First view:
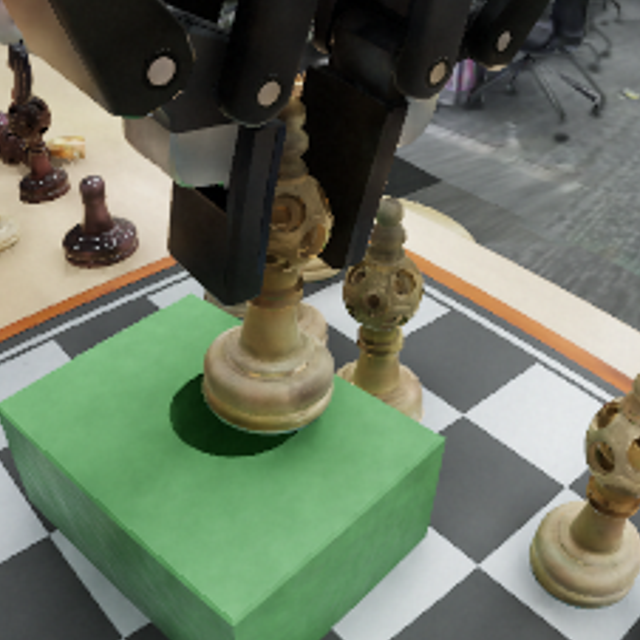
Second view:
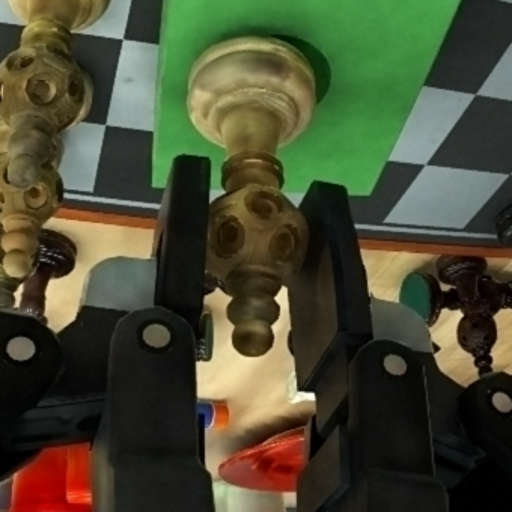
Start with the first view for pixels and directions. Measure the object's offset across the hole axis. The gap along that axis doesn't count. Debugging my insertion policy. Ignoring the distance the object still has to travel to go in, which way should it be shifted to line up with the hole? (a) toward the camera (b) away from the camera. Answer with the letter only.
b

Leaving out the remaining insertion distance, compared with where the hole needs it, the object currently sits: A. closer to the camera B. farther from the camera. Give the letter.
A

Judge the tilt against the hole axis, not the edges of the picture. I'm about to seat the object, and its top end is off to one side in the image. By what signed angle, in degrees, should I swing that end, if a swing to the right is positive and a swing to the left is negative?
-4°

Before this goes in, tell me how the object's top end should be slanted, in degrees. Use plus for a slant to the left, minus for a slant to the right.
+4°

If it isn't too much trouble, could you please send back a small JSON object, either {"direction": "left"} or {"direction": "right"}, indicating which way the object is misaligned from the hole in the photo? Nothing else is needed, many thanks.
{"direction": "right"}

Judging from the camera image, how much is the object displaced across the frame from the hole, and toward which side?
7 mm toward the right
